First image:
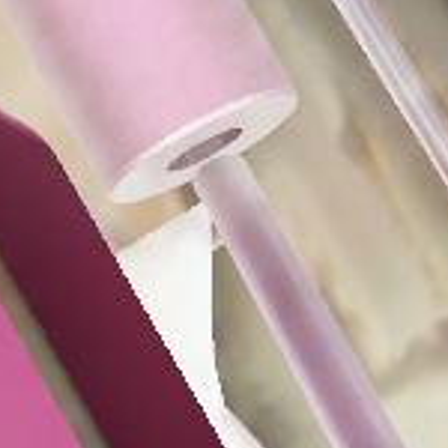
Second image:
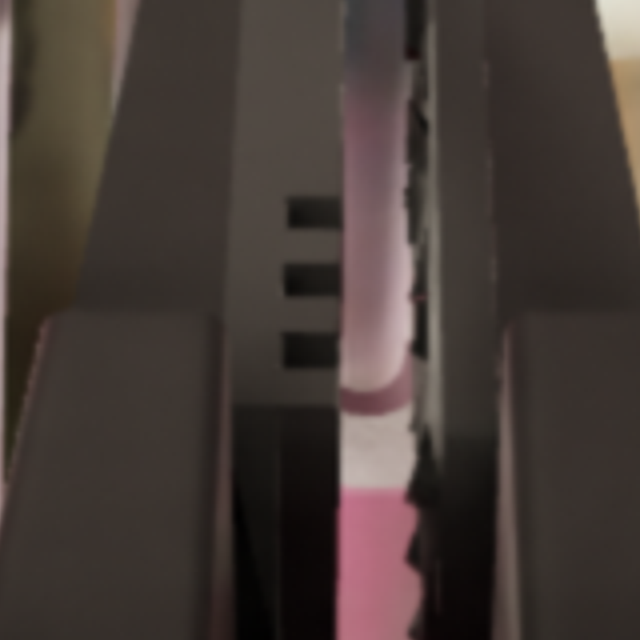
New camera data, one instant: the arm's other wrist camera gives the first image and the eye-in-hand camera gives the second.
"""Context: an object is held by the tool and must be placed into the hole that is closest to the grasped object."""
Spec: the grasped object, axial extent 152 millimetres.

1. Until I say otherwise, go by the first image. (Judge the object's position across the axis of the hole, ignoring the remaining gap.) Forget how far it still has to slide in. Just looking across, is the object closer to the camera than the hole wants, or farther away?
closer
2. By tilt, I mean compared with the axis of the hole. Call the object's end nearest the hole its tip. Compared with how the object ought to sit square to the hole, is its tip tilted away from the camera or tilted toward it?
Away from the camera
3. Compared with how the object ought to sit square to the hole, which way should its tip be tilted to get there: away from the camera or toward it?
Toward it
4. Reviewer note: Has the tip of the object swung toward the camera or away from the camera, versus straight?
The tip has swung 23° away from the camera.
